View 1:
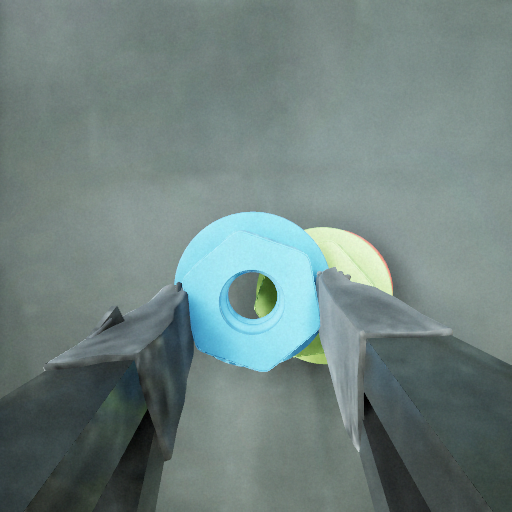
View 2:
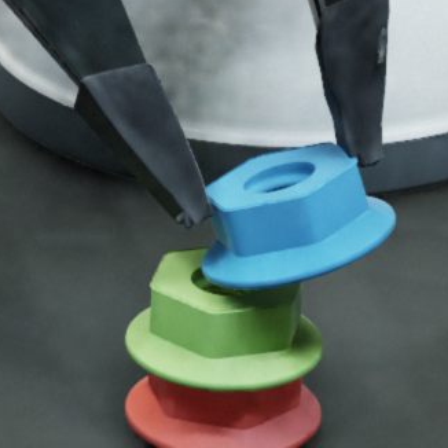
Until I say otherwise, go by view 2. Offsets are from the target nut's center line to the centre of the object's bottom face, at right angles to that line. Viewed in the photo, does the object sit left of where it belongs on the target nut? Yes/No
No

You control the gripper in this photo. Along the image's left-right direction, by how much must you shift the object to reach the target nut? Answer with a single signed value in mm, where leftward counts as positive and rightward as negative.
+12.0 mm

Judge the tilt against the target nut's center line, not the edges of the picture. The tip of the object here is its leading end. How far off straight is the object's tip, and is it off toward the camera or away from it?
4°, toward the camera

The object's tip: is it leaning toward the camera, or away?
toward

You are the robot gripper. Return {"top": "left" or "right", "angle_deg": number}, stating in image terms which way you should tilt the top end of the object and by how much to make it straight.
{"top": "right", "angle_deg": 19}
